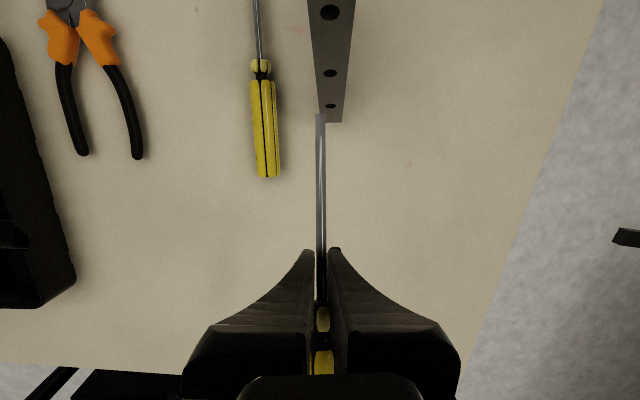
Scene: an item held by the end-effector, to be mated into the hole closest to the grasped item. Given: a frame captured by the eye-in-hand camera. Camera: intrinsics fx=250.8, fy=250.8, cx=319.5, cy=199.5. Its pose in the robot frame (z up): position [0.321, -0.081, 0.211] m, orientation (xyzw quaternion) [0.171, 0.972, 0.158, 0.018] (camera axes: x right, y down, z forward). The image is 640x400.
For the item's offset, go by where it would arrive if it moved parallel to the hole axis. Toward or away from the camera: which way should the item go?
Toward the camera
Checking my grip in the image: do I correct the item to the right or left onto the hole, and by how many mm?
Right, 5.1 mm
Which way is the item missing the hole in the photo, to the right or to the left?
It's missing it to the left.
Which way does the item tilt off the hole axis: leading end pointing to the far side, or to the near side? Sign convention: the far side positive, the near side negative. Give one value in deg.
-1
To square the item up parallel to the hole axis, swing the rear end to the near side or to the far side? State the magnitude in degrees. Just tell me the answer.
near side, 1°
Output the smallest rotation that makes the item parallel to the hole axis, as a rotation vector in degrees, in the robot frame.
[1, -1, 0]
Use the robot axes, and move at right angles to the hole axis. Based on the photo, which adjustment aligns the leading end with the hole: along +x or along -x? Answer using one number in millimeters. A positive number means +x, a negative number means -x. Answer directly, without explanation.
-5.3
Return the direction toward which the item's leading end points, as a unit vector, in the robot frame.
[-0.32, -0.88, -0.35]
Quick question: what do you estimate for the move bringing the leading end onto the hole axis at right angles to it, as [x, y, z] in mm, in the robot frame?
[-5.3, -0.2, 4.9]
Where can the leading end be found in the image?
(320, 114)
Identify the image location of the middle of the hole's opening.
(330, 73)
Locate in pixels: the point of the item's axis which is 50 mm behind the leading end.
(321, 216)
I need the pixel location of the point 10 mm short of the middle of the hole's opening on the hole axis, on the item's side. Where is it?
(330, 94)
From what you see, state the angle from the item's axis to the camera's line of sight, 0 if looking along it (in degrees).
69°
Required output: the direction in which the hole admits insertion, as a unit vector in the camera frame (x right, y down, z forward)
[-0.01, -1.00, 0.06]
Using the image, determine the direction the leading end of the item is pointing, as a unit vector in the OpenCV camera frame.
[-0.01, -1.00, 0.04]
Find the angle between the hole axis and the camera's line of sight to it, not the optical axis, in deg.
60°
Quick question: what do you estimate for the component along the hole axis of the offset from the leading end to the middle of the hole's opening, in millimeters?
17.3 mm
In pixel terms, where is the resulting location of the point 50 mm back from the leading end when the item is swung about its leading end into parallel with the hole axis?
(321, 216)
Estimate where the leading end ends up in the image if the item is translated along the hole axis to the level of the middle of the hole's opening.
(319, 79)
